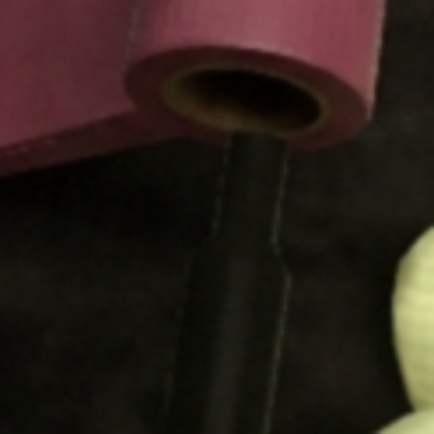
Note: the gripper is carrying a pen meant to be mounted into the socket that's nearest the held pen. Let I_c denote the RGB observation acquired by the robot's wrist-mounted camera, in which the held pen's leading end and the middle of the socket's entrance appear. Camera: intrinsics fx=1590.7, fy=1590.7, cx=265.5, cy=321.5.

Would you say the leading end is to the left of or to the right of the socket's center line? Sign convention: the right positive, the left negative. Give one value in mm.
2
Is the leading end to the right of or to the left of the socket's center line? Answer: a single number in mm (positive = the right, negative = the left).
2
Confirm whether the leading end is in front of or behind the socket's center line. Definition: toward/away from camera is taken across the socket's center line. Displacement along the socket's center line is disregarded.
In front
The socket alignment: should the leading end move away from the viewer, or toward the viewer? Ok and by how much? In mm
Away, 2 mm
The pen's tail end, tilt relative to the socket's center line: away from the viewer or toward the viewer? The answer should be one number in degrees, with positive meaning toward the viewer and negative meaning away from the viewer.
-8
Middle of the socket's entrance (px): [246, 102]
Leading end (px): [259, 140]
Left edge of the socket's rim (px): [171, 91]
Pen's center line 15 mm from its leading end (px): [235, 290]
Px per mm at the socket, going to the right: 10.1
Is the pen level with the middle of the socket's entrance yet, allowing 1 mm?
No
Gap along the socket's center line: 5 mm
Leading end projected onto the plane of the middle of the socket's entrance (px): [265, 97]
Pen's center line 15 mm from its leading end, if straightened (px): [237, 285]
